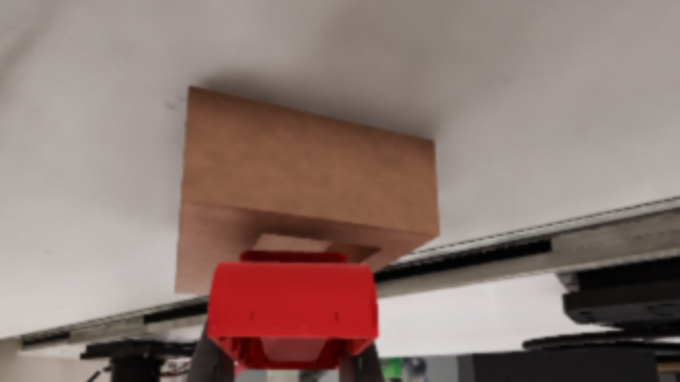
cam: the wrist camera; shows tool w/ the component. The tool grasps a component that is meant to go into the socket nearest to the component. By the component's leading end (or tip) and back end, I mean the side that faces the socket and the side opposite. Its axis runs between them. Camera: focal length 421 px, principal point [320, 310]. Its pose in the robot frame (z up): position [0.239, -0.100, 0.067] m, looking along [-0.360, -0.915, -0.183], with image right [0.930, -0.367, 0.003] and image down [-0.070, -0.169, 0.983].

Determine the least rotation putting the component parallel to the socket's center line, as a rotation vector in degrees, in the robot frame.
[3, -1, 0]
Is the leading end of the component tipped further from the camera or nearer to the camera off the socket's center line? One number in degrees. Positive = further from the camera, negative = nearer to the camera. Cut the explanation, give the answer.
3
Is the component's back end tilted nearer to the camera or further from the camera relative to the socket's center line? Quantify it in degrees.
3 degrees nearer
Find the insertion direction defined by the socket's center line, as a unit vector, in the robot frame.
[0.00, 0.00, -1.00]
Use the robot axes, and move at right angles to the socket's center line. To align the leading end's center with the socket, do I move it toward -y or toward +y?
-y
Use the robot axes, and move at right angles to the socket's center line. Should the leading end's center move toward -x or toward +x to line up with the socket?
-x
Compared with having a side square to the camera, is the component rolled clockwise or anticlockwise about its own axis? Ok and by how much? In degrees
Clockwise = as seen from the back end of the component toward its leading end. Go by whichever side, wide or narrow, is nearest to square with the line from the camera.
0 degrees
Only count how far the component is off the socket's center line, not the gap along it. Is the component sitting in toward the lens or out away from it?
in
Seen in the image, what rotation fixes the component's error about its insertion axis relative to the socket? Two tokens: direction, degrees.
clockwise 16
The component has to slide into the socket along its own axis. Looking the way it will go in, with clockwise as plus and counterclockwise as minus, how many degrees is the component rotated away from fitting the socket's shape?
-16°
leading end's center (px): [293, 269]
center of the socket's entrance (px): [293, 271]
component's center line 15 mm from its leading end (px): [293, 323]
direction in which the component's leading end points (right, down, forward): [-0.01, -0.97, 0.23]
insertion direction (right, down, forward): [0.00, -0.98, 0.18]
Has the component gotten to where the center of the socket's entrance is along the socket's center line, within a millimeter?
no
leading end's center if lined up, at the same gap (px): [293, 292]
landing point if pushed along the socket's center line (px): [294, 243]
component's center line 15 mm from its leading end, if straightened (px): [293, 324]
